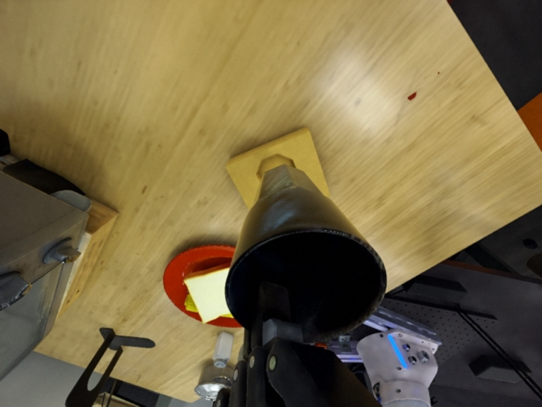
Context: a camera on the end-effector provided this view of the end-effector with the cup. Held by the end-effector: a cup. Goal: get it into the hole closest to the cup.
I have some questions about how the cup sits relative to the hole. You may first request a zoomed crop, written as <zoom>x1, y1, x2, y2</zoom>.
<zoom>150, 30, 480, 360</zoom>
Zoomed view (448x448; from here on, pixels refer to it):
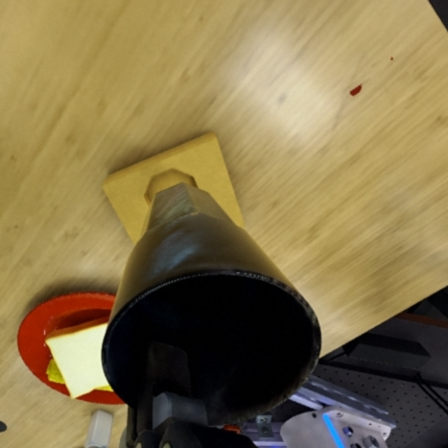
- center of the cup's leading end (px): (181, 217)
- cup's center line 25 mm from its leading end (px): (184, 231)
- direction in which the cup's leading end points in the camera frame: [-0.02, -0.45, 0.89]
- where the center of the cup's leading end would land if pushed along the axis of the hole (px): (180, 180)
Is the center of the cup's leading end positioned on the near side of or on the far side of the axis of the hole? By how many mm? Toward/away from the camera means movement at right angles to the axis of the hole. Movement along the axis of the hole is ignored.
16.9 mm to the near side
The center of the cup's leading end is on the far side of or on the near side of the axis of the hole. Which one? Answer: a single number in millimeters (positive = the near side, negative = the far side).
16.9
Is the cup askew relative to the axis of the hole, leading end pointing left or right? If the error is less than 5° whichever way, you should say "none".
none
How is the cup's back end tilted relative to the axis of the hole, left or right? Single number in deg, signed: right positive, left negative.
3.5
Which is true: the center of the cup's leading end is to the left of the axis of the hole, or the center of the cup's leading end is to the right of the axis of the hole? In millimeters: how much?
8.1 mm right
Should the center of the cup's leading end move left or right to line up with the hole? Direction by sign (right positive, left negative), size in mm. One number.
-8.1
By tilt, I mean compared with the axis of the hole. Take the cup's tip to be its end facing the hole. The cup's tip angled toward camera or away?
away
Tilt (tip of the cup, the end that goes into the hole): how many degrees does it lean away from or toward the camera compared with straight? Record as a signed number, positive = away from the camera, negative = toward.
3.3°
